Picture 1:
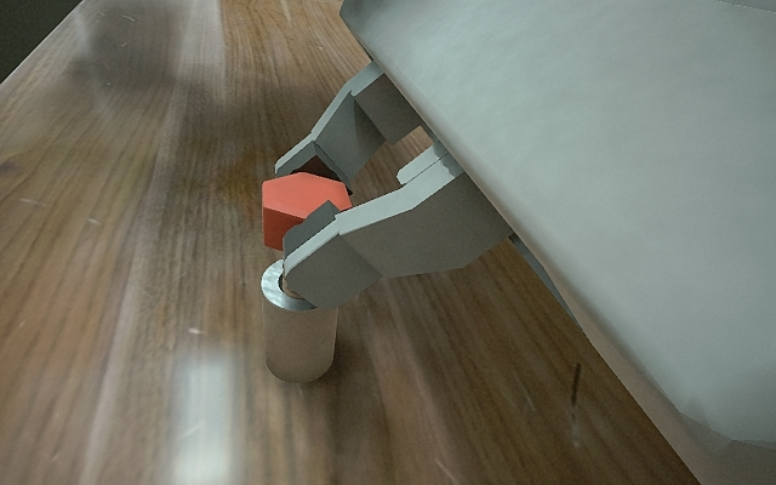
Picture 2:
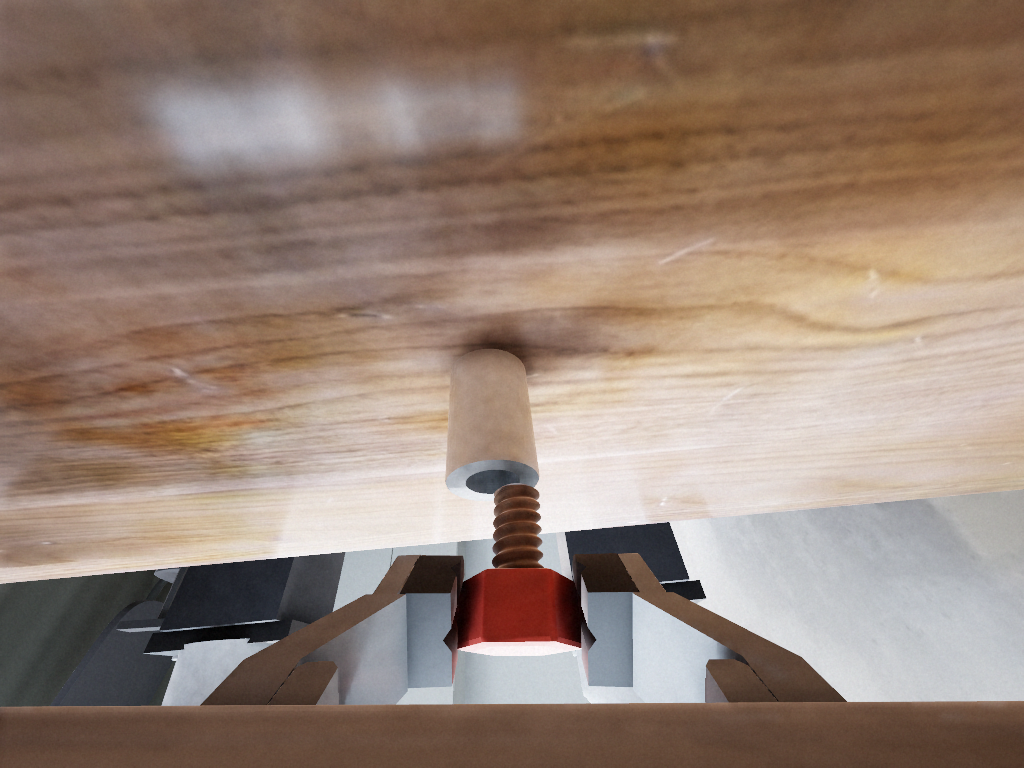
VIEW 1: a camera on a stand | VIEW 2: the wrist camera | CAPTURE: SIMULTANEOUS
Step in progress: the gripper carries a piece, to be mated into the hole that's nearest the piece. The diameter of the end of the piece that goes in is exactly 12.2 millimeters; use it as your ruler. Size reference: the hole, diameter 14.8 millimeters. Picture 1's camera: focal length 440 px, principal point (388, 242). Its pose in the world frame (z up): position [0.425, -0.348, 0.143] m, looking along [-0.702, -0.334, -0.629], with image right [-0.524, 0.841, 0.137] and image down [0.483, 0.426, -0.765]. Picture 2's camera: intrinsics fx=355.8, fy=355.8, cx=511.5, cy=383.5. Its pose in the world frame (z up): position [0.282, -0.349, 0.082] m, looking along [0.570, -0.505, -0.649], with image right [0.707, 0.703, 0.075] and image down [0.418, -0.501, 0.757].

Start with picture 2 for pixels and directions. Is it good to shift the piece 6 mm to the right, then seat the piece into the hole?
Not yet. That move goes the wrong way. Tilt the piece's back end 4 degrees to the right, pivoting on its leading end. Move the piece 6 mm to the left. Then push it straight in.
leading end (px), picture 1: (302, 288)
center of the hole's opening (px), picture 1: (301, 281)
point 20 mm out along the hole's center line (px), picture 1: (302, 234)
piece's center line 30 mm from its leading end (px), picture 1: (306, 206)
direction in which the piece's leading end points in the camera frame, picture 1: [-0.15, 0.81, 0.57]
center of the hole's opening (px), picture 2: (492, 482)
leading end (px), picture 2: (516, 491)
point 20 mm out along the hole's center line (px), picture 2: (496, 562)
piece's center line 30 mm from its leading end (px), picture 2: (518, 625)
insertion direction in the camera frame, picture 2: [-0.07, -0.76, 0.65]
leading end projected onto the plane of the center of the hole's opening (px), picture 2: (515, 481)
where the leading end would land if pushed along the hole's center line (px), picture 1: (302, 295)
